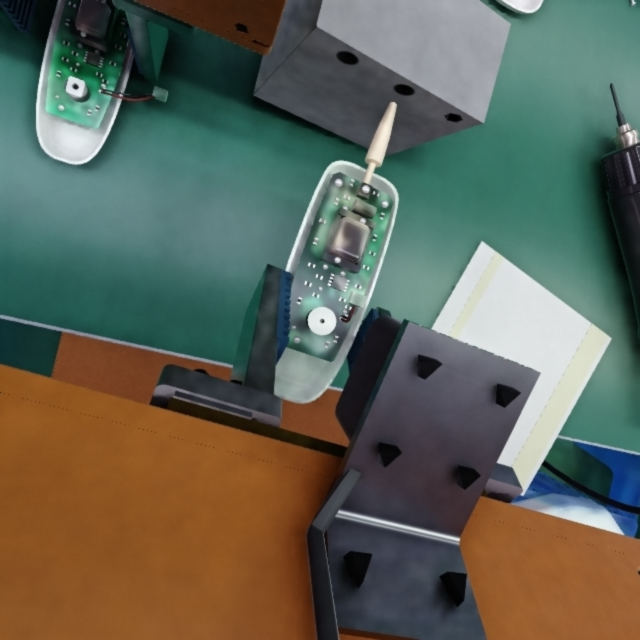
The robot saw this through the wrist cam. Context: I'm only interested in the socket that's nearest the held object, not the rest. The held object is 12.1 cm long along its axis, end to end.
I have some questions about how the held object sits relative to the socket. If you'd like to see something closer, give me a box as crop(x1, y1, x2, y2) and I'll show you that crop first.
crop(330, 40, 480, 190)
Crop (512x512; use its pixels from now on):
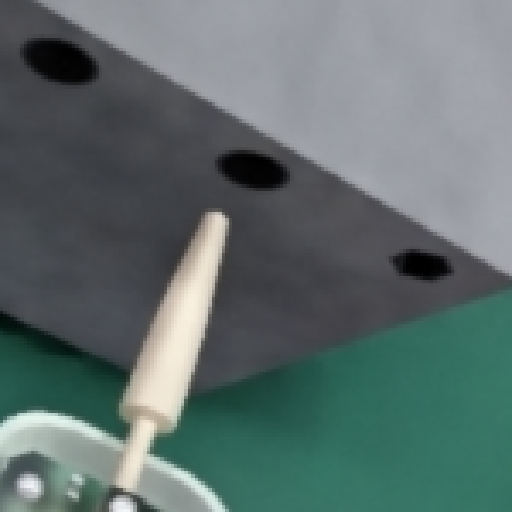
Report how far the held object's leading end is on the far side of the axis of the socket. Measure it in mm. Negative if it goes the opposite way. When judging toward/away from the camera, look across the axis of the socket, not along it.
-5.9
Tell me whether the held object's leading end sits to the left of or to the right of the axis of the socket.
left
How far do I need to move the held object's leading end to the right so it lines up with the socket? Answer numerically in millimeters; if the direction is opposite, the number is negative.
2.7
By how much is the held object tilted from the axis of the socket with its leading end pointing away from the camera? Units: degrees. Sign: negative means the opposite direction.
5
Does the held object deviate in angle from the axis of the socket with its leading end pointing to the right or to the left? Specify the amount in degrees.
right, 4°
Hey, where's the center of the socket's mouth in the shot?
(253, 170)
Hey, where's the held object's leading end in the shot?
(216, 218)
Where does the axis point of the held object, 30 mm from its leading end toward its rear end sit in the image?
(130, 465)
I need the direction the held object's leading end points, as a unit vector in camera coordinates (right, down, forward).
[0.33, -0.94, 0.04]
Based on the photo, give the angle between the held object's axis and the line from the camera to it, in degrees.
60°
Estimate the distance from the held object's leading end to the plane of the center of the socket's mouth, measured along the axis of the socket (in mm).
9.1 mm
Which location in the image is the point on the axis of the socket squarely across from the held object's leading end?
(233, 247)
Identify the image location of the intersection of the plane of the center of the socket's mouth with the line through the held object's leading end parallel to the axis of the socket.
(237, 139)
